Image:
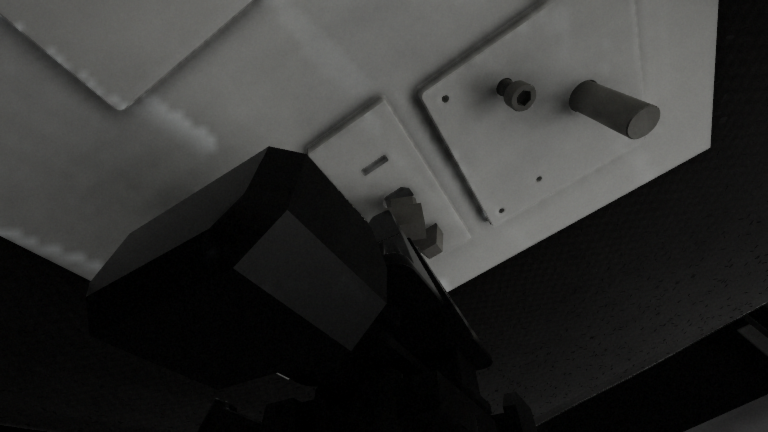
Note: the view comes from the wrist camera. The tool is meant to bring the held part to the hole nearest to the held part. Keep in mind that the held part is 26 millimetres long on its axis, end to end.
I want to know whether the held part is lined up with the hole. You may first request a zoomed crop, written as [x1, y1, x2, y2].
[360, 150, 460, 250]
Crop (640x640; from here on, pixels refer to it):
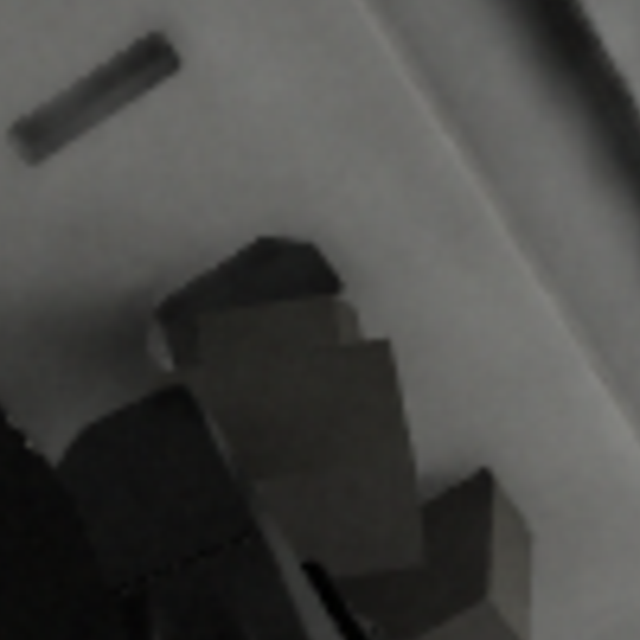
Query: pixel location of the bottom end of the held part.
(269, 338)
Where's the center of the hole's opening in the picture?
(236, 305)
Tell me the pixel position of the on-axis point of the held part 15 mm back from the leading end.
(283, 445)
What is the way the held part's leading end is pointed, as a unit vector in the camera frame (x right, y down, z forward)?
[-0.04, -0.65, 0.76]
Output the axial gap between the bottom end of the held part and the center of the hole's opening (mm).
6.8
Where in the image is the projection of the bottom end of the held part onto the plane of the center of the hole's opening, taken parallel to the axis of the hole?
(253, 299)
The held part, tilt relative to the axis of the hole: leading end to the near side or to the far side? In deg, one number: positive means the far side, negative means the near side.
-1
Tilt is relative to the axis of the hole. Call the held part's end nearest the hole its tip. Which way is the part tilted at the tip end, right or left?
Right
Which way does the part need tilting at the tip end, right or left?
Left
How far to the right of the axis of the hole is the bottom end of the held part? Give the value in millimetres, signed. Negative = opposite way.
1.8
